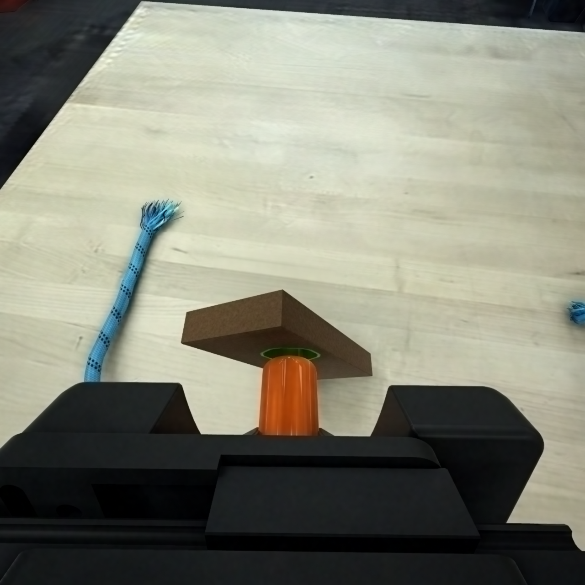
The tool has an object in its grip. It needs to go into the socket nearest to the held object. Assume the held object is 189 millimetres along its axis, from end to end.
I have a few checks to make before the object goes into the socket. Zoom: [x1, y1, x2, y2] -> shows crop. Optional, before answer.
[220, 280, 370, 430]
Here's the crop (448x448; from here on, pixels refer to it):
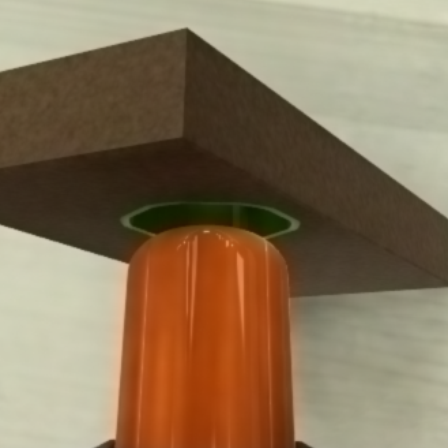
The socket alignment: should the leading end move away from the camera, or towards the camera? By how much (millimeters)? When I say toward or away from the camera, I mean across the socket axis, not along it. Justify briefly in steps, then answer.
Leading end at x=208, y=245, socket at x=210, y=223
Gap along the axis ≈ 8.9 mm
Pushed straight in, it lands at x=209, y=198
Its miss has a component of 24.7 px towards the camera
Scale that way ≈ 1.22 px/mm
Offset = 24.7 / 1.22 = 20.2 mm
So: Away, 20.2 mm
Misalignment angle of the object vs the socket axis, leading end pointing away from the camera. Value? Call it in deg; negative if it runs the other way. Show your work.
If it were straight, the object would be seen about 78° from end-on
It's seen about 68° from end-on
Its rear end leans 78 - 68 = 10° towards the camera, so its leading end points away from the camera
So: 10
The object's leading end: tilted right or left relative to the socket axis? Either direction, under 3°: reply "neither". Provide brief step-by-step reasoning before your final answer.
Leading end at x=208, y=245
30 mm back along its center line: x=205, y=418
If it were straight, that would be at x=204, y=422
The difference has a component of 1.2 px right
At about 5.92 px/mm, that's 1.2 / 5.92 = 0.2 mm
Its rear end leans asin(0.2 / 30) = 0° that way
So: neither
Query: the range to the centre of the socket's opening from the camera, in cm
19.0 cm
